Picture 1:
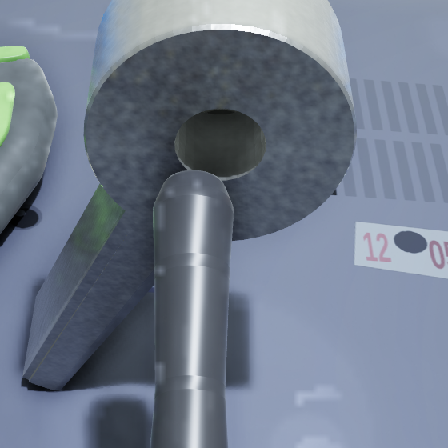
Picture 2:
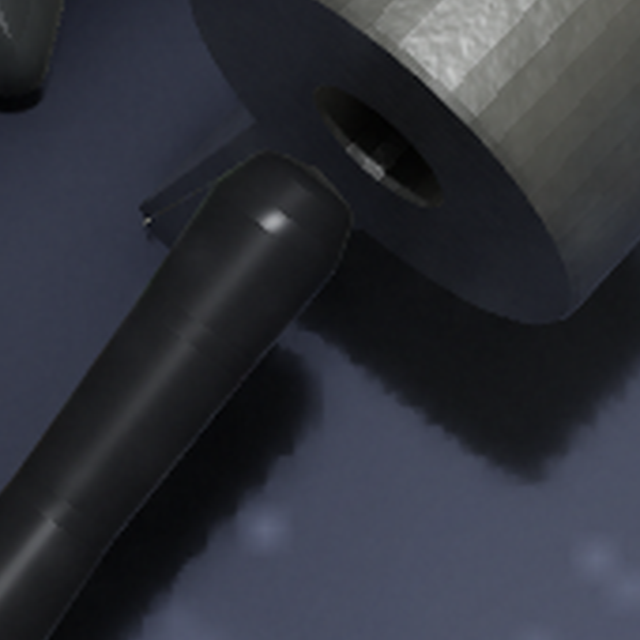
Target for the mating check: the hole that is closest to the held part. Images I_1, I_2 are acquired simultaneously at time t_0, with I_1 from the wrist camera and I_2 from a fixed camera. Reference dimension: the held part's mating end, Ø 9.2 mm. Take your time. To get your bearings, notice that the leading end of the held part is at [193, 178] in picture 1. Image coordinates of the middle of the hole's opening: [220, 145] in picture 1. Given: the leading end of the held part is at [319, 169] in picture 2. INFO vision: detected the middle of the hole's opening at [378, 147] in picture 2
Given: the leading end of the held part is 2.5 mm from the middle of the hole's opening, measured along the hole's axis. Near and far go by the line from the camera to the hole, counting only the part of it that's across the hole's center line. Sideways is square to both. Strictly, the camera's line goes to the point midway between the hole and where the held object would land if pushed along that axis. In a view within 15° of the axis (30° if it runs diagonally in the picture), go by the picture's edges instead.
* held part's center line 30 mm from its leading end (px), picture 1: [189, 425]
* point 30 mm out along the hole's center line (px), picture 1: [222, 343]
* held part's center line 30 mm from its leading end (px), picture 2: [30, 551]
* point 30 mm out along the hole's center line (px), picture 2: [52, 492]
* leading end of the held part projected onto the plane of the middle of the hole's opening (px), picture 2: [345, 141]
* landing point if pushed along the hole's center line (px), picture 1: [194, 164]

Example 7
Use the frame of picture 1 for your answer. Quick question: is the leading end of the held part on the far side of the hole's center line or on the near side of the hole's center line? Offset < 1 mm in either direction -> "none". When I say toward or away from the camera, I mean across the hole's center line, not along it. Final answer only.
far side

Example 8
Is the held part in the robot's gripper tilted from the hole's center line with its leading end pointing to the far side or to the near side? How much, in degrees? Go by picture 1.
near side, 17°
